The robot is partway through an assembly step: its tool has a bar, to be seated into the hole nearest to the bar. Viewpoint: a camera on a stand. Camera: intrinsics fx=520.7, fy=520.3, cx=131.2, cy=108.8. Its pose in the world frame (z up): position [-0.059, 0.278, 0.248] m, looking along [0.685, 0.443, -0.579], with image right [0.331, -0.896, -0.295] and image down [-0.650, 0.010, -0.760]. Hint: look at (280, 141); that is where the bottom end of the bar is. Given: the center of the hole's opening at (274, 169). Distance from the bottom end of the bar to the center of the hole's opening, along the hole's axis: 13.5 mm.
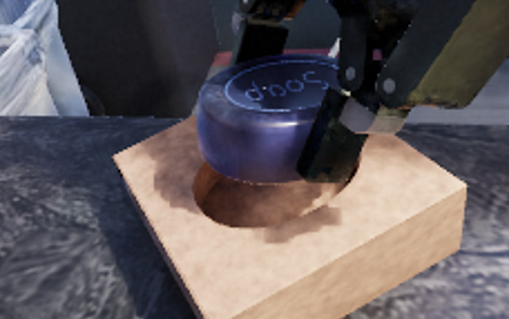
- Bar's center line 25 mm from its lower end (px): (285, 92)
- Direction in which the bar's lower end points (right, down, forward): [0.06, 0.84, 0.55]

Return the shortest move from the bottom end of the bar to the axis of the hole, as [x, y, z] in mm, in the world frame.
[-3.8, 3.9, 0.0]

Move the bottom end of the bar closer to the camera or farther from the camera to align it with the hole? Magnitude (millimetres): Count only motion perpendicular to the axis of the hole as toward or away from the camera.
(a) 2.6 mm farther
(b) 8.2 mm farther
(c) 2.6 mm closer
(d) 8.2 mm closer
c

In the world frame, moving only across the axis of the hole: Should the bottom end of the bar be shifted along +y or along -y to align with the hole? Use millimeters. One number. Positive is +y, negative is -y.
3.9

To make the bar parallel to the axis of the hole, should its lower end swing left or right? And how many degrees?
Right, 13°

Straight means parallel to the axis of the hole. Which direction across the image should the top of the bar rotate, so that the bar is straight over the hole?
Left

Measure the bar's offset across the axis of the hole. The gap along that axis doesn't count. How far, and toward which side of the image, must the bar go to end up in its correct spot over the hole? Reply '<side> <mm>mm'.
left 4.8mm

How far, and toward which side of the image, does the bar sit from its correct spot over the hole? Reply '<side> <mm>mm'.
right 4.8mm

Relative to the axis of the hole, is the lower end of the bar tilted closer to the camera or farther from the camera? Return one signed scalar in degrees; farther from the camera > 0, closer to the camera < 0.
-6

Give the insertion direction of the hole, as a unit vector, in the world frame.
[0.00, 0.00, -1.00]
